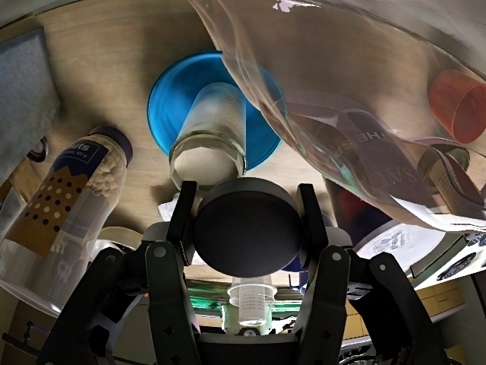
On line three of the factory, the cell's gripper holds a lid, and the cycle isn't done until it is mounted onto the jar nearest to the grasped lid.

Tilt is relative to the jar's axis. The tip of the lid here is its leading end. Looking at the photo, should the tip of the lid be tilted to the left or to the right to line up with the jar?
To the left.
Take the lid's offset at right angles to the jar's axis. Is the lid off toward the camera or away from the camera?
toward the camera
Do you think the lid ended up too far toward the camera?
Yes
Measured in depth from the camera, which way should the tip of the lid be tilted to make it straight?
Toward the camera
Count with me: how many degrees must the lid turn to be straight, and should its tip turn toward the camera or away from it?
18 degrees, toward the camera.
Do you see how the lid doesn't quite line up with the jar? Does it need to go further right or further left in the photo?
It needs to go further left.
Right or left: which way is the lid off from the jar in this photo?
It's off to the right.
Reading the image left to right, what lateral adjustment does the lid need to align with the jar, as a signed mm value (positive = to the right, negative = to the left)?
-25.0 mm
